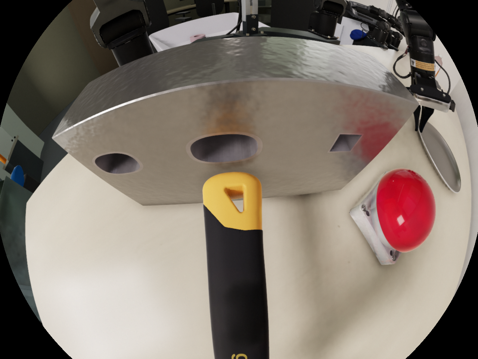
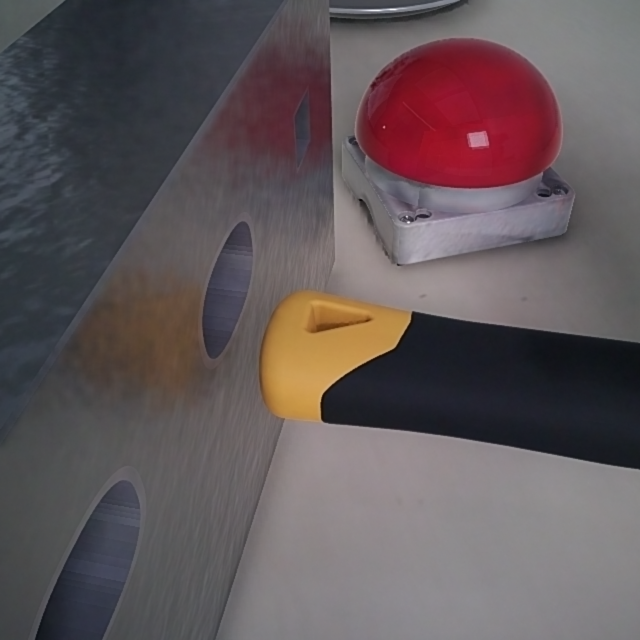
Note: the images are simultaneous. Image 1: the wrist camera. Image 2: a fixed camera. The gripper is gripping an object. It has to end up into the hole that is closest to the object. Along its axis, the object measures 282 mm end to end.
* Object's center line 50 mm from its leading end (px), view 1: (236, 259)
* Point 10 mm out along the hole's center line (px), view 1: (224, 165)
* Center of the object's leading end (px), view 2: (267, 348)
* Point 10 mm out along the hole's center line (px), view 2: (271, 292)
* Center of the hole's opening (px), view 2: (229, 287)
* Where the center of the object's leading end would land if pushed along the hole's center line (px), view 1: (230, 168)
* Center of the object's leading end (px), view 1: (231, 177)

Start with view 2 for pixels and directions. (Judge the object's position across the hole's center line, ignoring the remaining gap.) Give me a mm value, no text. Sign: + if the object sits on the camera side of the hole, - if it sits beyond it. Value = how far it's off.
-16

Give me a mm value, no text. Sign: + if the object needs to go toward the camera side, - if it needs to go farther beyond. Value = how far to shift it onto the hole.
16
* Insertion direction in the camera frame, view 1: [-0.06, -0.90, 0.44]
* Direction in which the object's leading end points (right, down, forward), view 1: [-0.07, -0.90, 0.43]

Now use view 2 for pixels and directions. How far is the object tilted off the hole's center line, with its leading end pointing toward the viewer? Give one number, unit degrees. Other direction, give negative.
1
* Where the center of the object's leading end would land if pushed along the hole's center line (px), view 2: (241, 345)
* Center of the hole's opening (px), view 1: (224, 149)

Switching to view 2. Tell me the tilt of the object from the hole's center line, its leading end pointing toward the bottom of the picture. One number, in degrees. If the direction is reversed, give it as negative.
0
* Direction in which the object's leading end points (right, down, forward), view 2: [-0.98, -0.13, 0.16]

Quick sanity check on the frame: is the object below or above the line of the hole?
Below

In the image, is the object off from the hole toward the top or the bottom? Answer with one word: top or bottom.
bottom

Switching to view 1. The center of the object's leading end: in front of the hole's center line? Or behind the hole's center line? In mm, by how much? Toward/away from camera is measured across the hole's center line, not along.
Behind, 21 mm

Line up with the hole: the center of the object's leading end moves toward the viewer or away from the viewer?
Toward
